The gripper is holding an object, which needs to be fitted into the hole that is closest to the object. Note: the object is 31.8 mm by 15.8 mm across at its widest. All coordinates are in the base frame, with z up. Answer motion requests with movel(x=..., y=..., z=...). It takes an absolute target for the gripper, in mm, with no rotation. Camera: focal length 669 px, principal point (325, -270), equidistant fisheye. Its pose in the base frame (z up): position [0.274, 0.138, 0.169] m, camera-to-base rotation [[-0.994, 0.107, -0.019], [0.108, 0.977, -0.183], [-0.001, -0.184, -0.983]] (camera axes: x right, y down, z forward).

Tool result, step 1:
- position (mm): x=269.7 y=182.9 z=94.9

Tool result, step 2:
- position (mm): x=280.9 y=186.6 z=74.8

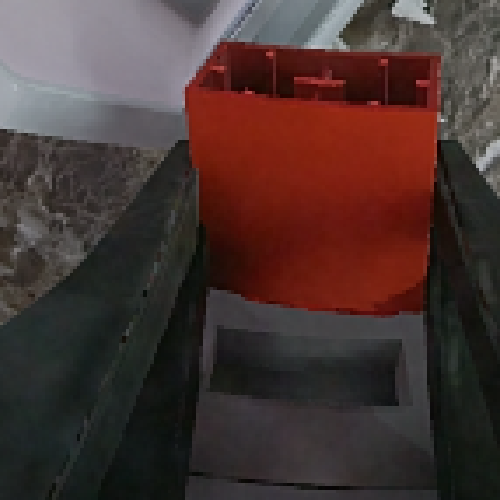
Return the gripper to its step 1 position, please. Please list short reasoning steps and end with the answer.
Now at x=280.9 y=186.6 z=74.8
Move by x=-11.2 y=-3.7 z=20.1
x: 280.9 - 11.2 = 269.7
y: 186.6 - 3.7 = 182.9
z: 74.8 + 20.1 = 94.9
Answer: movel(x=269.7, y=182.9, z=94.9)
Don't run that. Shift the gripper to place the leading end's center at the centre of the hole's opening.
movel(x=286.3, y=210.9, z=69.1)
